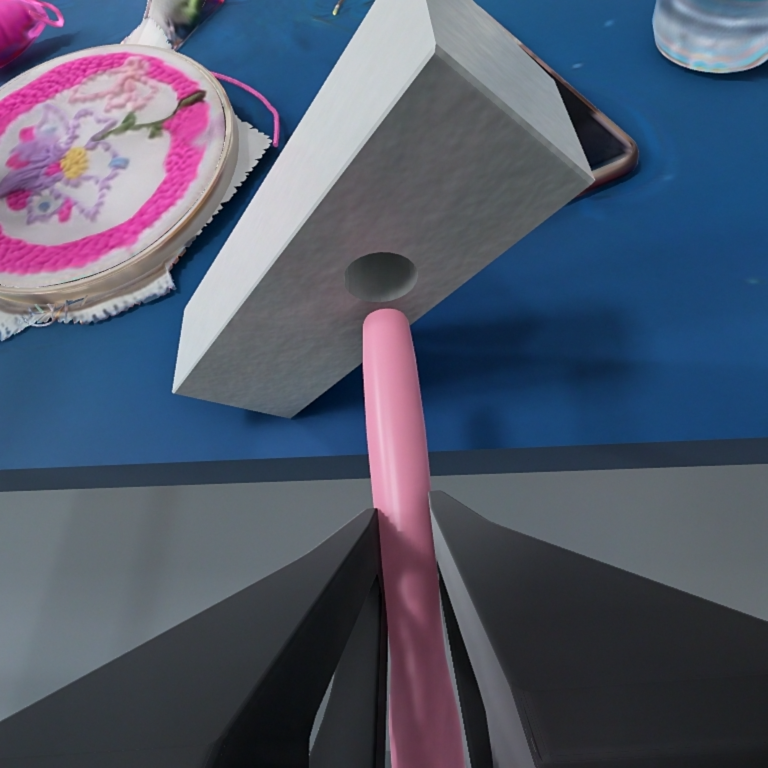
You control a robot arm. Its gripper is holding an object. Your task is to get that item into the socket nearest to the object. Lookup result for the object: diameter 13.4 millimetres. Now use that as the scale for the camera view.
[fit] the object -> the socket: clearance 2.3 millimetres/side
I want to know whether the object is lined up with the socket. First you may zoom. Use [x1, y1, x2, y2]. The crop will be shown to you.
[150, 130, 540, 520]
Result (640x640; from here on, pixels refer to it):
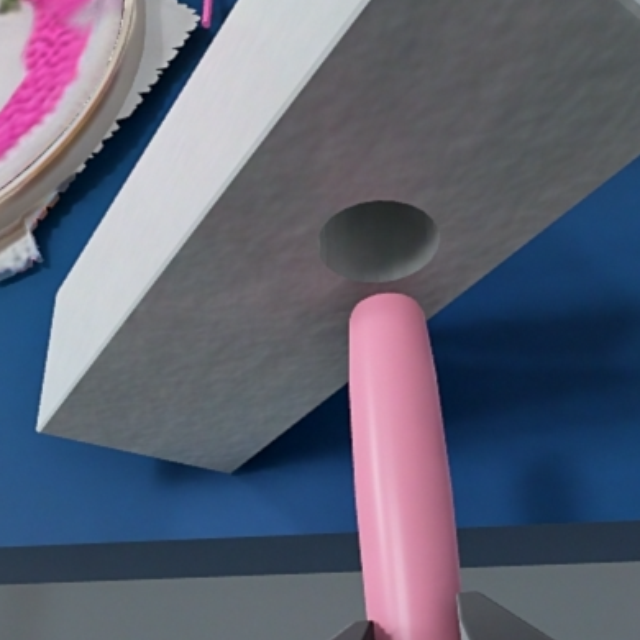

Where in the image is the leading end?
(386, 311)

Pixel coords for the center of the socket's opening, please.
(378, 244)

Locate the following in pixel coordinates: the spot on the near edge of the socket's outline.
(374, 200)

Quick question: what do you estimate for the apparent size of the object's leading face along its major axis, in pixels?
75 px

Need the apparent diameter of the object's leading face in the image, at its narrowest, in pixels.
40 px

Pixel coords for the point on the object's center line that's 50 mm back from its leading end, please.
(417, 637)

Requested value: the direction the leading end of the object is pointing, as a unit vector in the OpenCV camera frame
[-0.08, -0.91, 0.41]

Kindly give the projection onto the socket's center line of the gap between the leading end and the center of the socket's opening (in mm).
4 mm

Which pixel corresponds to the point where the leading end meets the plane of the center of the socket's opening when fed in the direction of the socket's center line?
(384, 291)

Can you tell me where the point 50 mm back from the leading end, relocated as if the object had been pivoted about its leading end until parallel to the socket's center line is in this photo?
(415, 632)

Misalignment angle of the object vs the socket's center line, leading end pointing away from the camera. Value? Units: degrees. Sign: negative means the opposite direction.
-4

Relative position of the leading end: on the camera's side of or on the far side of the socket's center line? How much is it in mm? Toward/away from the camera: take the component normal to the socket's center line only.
far side, 11 mm
